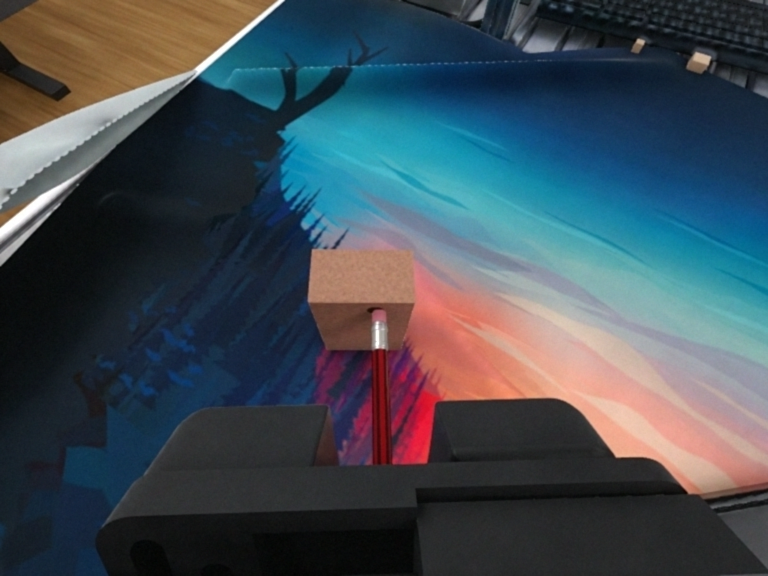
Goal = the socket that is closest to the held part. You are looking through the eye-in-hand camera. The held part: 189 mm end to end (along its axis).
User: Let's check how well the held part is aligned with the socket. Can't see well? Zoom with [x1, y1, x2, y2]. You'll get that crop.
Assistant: [320, 290, 420, 390]
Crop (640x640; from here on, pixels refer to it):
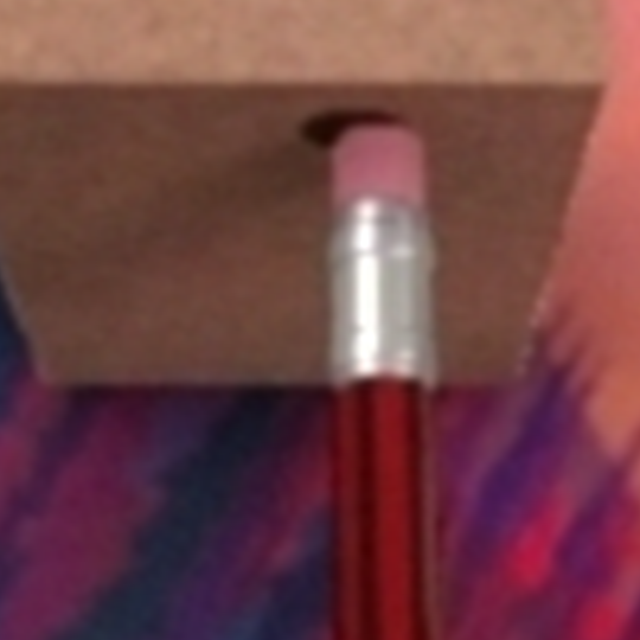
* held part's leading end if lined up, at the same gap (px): (353, 138)
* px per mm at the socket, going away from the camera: 4.4
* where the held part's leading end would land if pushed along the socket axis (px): (378, 133)

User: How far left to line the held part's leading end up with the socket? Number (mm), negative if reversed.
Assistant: 2

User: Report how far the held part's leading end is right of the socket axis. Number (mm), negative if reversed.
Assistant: 2

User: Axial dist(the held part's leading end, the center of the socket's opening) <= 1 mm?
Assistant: yes

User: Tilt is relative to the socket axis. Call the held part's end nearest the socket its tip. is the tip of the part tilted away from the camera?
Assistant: yes

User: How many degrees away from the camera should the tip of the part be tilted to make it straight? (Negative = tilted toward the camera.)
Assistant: -7°
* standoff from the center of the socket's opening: 1 mm
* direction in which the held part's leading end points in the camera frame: [-0.03, -0.85, 0.53]

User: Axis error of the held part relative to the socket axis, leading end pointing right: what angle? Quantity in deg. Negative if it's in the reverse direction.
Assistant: -1
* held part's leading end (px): (378, 140)
